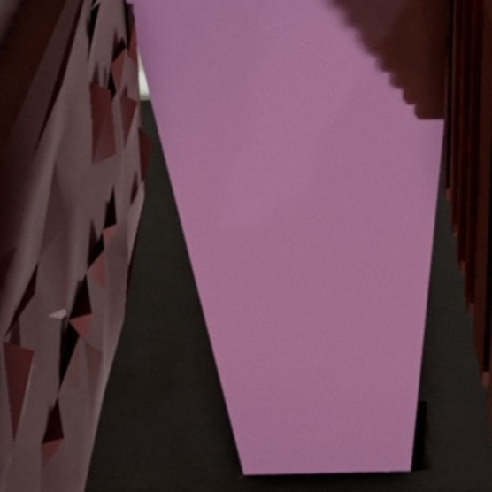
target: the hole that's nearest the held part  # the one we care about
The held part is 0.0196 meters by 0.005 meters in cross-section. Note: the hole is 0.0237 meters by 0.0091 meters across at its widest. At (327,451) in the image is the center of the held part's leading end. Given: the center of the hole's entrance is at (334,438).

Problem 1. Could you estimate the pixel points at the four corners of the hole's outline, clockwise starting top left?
(239,408), (426,400), (432,470), (238,478)
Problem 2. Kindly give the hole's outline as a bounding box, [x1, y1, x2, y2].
[238, 400, 432, 478]
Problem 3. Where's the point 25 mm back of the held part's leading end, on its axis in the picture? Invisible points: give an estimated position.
(321,372)
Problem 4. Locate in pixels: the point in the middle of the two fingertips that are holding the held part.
(294,40)
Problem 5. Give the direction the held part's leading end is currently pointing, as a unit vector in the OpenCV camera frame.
[0.01, 0.57, 0.82]
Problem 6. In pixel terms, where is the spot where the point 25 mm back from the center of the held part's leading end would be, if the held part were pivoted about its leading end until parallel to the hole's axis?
(319,351)
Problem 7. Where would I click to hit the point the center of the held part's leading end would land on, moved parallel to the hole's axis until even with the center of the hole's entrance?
(328,469)
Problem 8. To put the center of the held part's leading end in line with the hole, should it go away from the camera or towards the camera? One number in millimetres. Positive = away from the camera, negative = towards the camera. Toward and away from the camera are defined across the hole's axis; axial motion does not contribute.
3.9
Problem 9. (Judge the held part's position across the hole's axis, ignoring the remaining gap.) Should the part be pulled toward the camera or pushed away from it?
pushed
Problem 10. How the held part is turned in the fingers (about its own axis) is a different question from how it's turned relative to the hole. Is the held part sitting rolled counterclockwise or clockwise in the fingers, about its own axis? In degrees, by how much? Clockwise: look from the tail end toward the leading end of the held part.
1° clockwise
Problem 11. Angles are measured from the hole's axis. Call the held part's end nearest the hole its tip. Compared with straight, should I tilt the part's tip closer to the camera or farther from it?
Closer to the camera.
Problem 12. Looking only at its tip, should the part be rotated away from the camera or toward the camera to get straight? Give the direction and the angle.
Toward the camera, 5°
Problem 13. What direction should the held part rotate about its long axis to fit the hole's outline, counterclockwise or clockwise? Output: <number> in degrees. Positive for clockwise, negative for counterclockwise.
-1
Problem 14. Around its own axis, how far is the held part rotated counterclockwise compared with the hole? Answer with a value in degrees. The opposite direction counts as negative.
-1
